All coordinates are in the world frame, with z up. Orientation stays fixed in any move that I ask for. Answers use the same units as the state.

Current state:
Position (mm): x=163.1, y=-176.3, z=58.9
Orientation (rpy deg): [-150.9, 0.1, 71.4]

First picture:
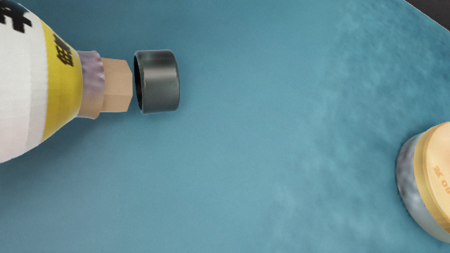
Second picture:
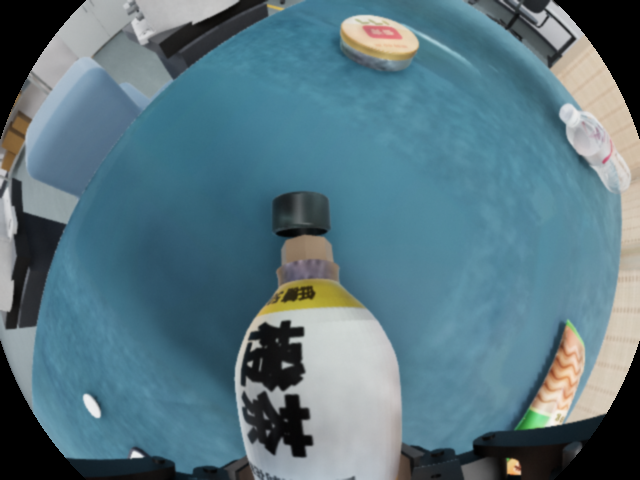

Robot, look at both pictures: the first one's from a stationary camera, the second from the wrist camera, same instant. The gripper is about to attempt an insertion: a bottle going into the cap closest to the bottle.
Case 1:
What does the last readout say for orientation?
[-150.9, 0.1, 71.4]
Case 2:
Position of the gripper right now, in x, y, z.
x=163.1, y=-176.3, z=58.9
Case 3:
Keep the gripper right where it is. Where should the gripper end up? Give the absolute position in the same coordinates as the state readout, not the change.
x=163.1, y=-176.3, z=58.9
